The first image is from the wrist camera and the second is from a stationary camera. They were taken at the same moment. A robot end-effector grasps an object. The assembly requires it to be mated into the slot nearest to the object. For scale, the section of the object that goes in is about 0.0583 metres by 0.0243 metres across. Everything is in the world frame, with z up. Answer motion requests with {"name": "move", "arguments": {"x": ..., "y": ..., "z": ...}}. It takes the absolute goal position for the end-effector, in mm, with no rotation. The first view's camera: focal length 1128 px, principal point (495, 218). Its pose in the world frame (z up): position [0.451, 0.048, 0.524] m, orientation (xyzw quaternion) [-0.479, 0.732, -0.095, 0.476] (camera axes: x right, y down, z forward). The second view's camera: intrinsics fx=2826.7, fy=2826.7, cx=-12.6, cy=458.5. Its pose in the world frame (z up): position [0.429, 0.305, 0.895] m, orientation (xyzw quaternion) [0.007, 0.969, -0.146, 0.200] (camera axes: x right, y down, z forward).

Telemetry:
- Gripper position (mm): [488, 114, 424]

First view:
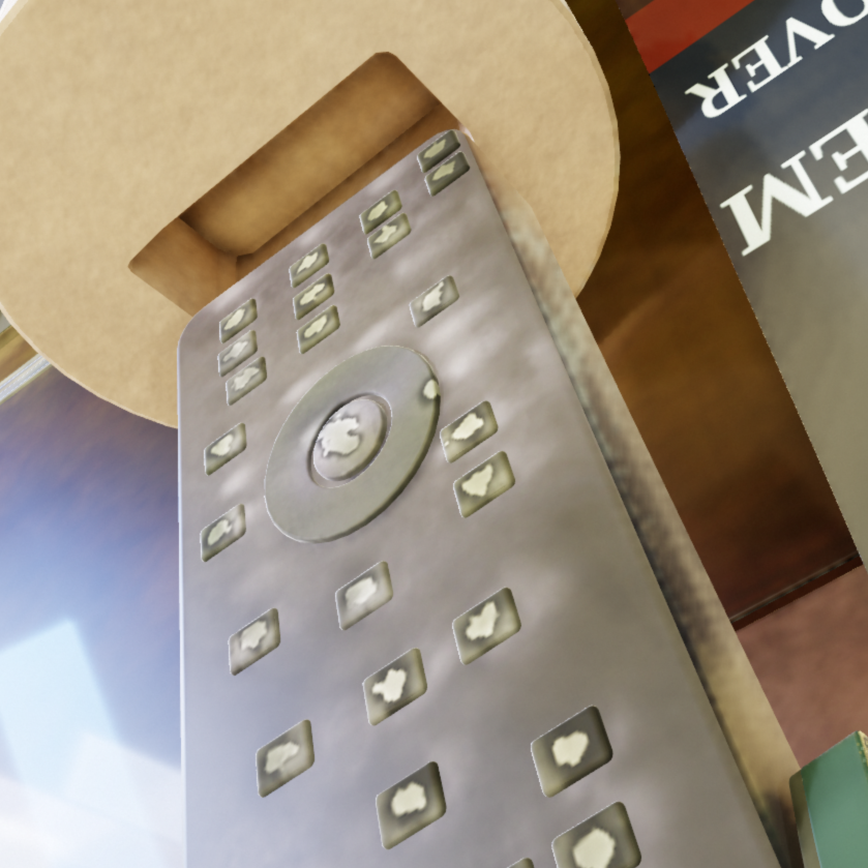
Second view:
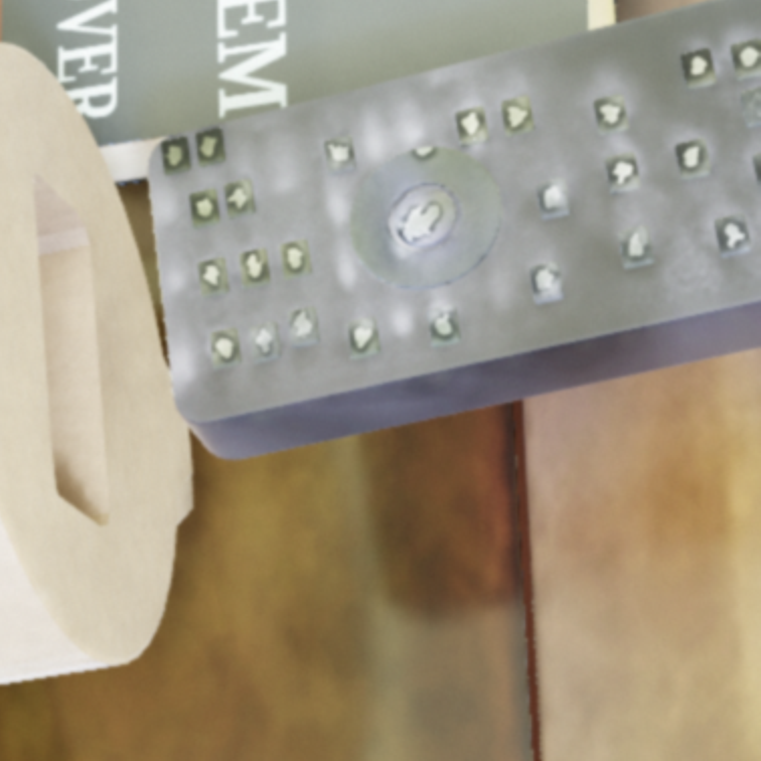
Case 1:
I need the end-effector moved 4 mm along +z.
{"name": "move", "arguments": {"x": 488, "y": 114, "z": 428}}
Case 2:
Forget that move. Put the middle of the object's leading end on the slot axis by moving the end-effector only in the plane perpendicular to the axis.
{"name": "move", "arguments": {"x": 487, "y": 120, "z": 428}}
